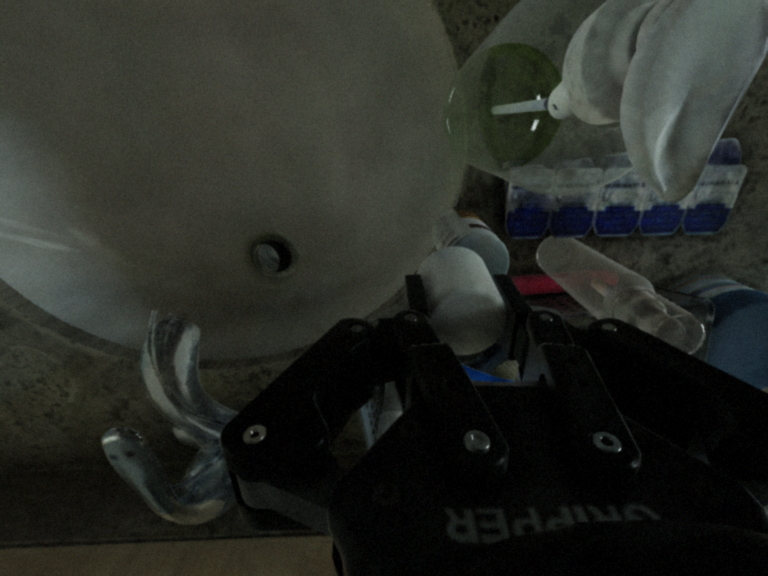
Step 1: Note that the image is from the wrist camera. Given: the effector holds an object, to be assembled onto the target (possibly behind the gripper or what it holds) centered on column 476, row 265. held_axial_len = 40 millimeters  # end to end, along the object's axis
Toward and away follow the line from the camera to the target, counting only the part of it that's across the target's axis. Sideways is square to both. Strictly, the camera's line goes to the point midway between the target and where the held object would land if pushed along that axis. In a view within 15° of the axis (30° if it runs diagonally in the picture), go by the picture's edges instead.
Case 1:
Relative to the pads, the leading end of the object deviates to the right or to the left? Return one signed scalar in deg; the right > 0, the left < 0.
1
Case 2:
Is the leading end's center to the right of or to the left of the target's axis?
Left
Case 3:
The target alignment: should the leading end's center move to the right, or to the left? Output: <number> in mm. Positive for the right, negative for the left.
14
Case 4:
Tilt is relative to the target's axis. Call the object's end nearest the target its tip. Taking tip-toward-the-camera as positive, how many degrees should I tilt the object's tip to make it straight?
-6 degrees
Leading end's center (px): [451, 278]
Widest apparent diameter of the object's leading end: 72 px
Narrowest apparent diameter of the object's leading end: 61 px
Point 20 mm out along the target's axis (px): [484, 278]
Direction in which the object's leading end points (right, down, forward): [0.02, -0.48, 0.88]
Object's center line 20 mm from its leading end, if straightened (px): [456, 294]
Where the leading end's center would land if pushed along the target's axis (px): [447, 268]
